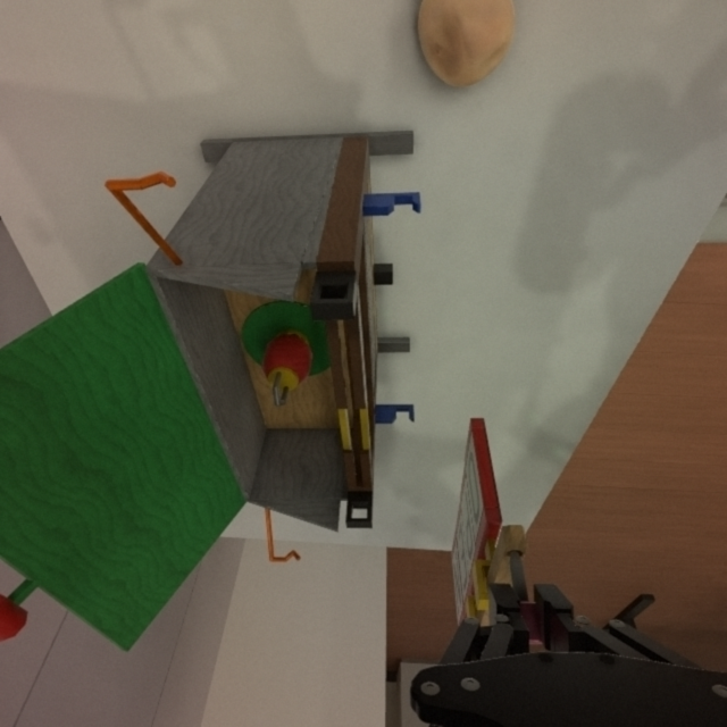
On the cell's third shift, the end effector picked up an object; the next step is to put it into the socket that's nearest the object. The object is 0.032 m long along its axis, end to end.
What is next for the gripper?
Swing the object's back end 3 deg to the right and 12 deg toward the viewer, pivoting on its leading end. Move the object 4 mm away from the viewer. Then guide it straight in.
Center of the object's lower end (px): x=514, y=551
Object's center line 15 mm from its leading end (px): x=520, y=592
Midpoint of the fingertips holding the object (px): x=521, y=604
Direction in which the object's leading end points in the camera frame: [0.02, -0.83, 0.56]
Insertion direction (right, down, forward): [0.04, -0.69, 0.72]
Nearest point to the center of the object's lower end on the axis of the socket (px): x=514, y=555
